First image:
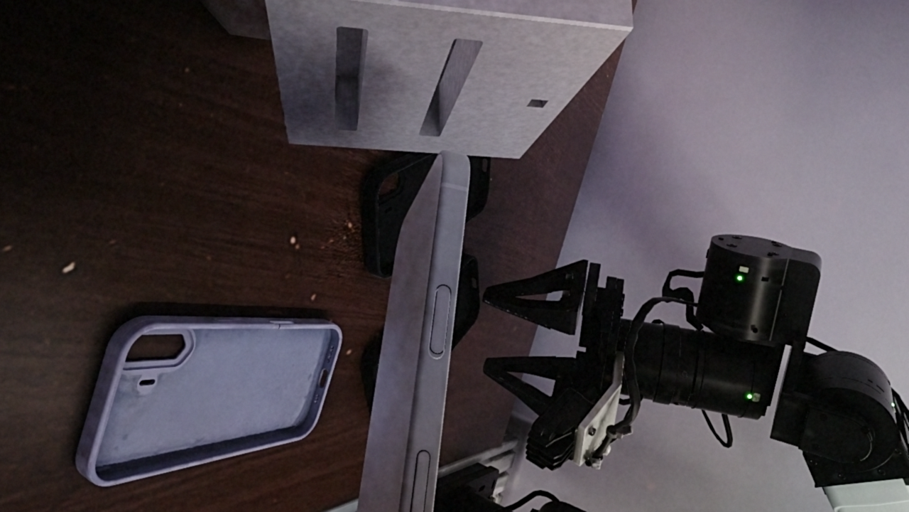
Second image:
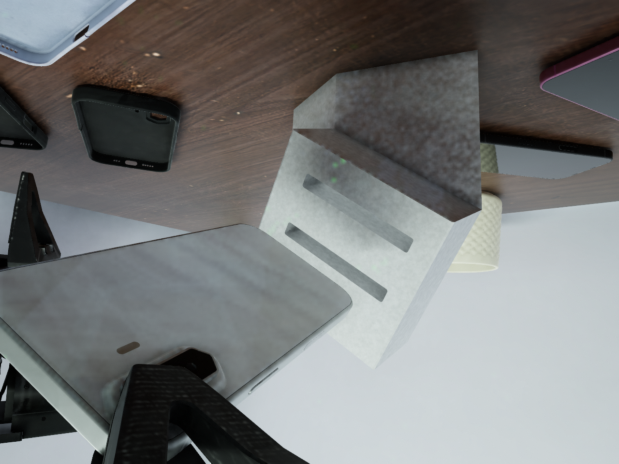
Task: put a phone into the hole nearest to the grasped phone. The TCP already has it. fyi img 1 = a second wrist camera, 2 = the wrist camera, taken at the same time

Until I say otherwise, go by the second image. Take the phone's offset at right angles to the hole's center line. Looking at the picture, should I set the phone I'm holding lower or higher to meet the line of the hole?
lower
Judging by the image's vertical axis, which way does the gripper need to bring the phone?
Down
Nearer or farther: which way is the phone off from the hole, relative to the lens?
Nearer
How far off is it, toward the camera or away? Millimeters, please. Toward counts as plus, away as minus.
+2 mm
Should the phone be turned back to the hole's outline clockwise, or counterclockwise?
counterclockwise
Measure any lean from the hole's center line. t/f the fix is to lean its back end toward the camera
false
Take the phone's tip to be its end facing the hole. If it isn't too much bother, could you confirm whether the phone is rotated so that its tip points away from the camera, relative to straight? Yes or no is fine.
Yes
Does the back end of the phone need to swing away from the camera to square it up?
Yes
